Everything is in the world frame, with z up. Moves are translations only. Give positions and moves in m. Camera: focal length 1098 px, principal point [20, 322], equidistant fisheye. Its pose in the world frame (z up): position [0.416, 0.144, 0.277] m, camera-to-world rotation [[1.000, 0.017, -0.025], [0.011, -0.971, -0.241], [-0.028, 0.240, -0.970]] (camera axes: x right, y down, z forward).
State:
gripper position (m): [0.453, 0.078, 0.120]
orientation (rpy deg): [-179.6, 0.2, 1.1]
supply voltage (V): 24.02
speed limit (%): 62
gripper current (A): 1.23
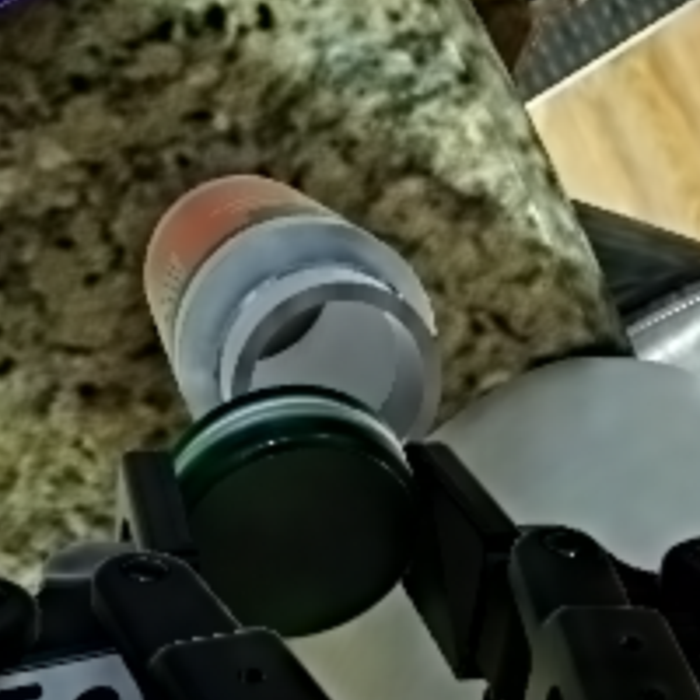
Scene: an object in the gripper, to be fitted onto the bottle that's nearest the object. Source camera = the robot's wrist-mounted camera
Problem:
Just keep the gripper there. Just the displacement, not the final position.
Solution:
[0.000, 0.000, 0.000]
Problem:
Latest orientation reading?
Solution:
[-179.6, 0.2, 1.1]
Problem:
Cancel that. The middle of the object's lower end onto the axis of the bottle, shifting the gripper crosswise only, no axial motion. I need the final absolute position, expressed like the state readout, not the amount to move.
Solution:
[0.466, 0.089, 0.120]
